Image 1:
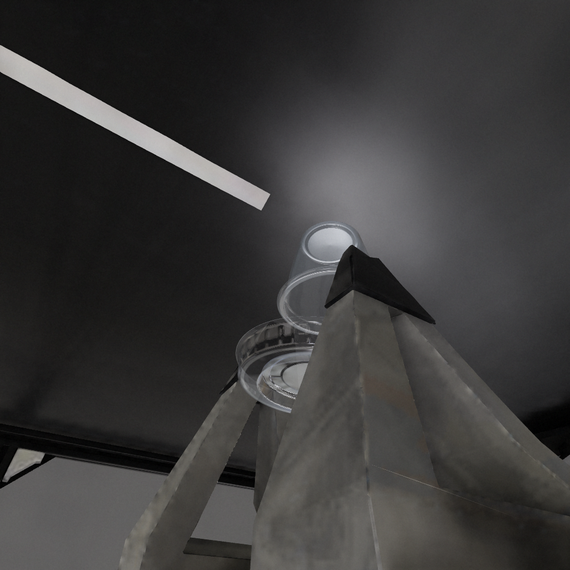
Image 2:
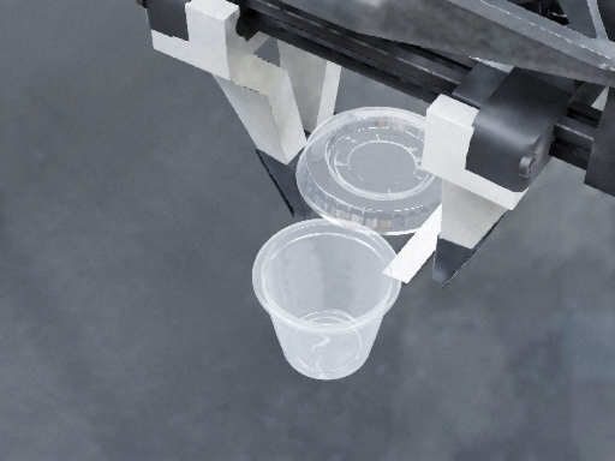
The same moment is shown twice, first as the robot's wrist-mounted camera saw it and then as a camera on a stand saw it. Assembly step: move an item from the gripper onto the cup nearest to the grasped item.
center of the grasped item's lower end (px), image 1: (314, 364)
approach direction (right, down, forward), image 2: [0.01, 0.67, 0.74]
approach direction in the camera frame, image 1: [0.05, -0.77, 0.64]
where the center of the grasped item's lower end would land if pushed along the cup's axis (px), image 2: (377, 251)

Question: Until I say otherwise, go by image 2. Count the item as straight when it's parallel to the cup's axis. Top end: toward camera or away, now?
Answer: away
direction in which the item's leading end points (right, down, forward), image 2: [-0.03, 0.71, 0.70]

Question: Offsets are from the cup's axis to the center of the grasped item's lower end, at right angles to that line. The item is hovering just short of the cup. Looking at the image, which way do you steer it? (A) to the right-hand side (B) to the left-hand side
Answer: B
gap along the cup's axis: 31.9 mm
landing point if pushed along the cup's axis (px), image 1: (314, 282)
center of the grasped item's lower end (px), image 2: (381, 175)

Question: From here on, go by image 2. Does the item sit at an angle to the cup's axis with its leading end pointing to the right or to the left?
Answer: left
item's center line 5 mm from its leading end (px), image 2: (382, 162)
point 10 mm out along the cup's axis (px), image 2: (327, 249)
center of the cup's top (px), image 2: (327, 271)

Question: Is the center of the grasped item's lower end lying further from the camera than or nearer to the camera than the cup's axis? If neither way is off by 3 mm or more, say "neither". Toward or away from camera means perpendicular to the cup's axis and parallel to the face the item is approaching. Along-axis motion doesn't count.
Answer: further

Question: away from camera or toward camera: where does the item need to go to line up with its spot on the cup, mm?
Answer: toward camera, 8.4 mm
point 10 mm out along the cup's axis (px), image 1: (334, 329)
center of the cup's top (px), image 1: (333, 307)

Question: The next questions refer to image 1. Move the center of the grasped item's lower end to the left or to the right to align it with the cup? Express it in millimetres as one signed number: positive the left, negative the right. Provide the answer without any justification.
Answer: -6.7

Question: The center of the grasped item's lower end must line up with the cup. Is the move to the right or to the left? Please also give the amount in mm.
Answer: right, 6.7 mm
